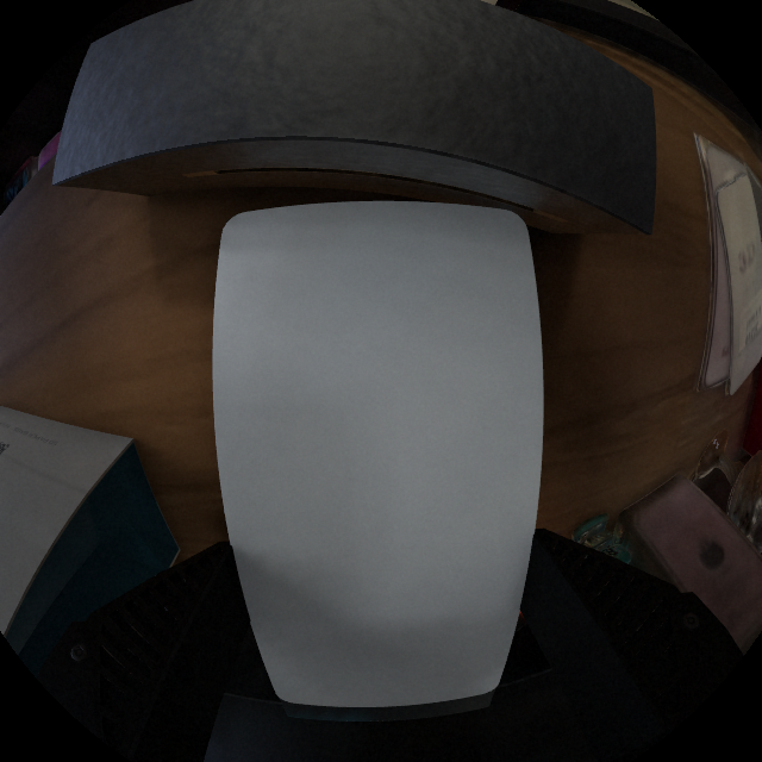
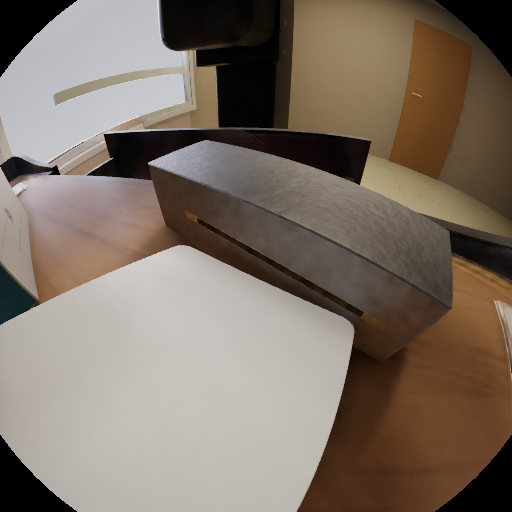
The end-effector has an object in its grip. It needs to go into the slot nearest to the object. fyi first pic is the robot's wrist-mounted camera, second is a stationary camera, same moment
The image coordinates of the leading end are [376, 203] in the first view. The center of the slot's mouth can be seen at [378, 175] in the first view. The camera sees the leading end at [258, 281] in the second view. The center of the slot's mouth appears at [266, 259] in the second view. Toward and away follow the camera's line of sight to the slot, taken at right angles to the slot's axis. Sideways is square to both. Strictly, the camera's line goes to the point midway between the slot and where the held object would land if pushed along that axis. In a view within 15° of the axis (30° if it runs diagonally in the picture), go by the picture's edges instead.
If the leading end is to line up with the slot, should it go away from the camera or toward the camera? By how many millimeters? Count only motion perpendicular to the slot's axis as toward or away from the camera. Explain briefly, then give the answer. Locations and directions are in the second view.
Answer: The second view: leading end at [258, 281], slot at [266, 259]
The first view: leading end at [376, 203], slot at [378, 175]
Let g be the gap along the axis, d the offset away from the second view's camera, and s the offset to the right in the second view
s ≈ 3.5 mm
In the second view it looks 8.4 mm out along the axis: 0.83 g + 0.56 d - 0.01 s = 8.4
In the first view it looks 0.4 mm across the axis (right is positive): -0.43 d + 0.9 s = 0.4
Solving: g = 5.8 mm, d = 6.4 mm
=> 6.4 mm toward
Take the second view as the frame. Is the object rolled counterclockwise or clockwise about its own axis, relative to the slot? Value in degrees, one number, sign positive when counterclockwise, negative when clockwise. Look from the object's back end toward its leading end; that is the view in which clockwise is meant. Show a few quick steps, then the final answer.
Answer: Across its leading end, its midline runs from [188, 247] to [347, 321]
Matched to the slot, that would run from [188, 245] to [345, 324]
So it's rolled about 2° counterclockwise
=> 2
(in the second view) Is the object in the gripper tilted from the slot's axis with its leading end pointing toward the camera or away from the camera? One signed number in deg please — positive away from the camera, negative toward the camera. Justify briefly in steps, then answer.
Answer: If it were straight, the object would be seen about 62° from end-on
It's seen about 37° from end-on
Its back end leans 62 - 37 = 25° toward the camera, so its leading end points away from the camera
=> 25
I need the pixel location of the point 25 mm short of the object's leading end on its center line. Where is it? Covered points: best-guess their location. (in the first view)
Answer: [378, 294]
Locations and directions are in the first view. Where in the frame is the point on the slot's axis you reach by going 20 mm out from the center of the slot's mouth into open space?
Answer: [367, 256]
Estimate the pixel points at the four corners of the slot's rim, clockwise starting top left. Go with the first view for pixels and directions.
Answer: [212, 171], [540, 211], [533, 212], [218, 173]
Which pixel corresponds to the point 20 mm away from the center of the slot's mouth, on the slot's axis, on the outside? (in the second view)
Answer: [231, 294]
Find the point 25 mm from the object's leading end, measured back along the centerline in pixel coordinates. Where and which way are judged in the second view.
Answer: [220, 314]
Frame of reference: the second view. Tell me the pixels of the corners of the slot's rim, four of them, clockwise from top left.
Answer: [196, 217], [365, 313], [361, 318], [197, 222]
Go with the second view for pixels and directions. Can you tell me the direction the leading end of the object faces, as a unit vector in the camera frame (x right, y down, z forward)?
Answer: [0.46, -0.30, 0.83]
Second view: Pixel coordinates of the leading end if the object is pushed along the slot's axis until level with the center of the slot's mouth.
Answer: [266, 272]
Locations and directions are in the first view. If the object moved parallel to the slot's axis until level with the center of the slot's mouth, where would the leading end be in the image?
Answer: [378, 182]
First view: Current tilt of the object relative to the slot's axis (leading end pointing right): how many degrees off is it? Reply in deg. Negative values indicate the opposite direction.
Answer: -7
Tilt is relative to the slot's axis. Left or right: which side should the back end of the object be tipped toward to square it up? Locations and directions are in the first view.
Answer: Left
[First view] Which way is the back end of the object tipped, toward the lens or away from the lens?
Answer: Toward the lens
